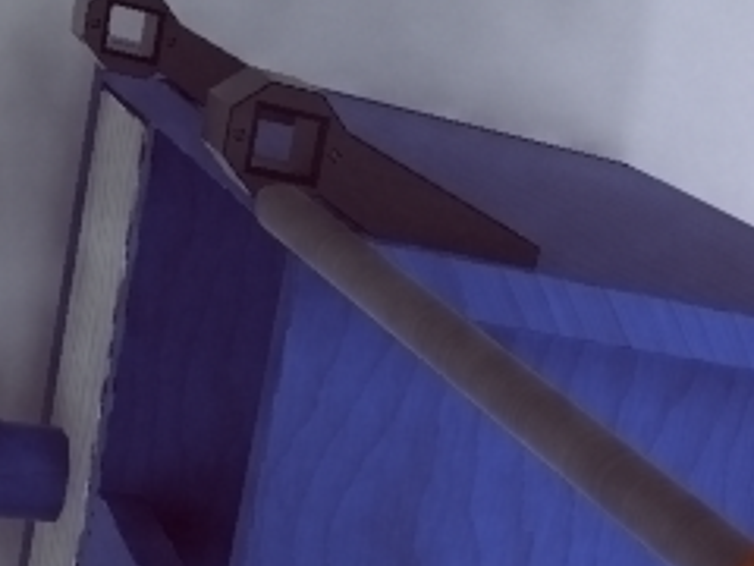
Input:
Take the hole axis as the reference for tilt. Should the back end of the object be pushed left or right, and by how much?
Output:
Left, 5°
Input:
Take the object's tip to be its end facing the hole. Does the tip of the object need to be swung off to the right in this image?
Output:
Yes.
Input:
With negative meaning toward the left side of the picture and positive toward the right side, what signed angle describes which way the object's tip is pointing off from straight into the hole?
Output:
-5°
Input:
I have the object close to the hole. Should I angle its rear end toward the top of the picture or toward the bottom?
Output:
Top
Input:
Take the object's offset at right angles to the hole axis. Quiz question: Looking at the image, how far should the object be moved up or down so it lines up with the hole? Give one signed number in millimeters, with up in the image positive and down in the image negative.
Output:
+5.4 mm
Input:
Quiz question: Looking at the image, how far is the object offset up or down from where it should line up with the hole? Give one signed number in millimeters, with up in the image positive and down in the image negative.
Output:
-5.4 mm
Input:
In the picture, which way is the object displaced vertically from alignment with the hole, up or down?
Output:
Down
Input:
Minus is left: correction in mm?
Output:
3.6 mm
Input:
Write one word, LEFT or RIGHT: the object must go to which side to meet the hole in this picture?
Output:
RIGHT
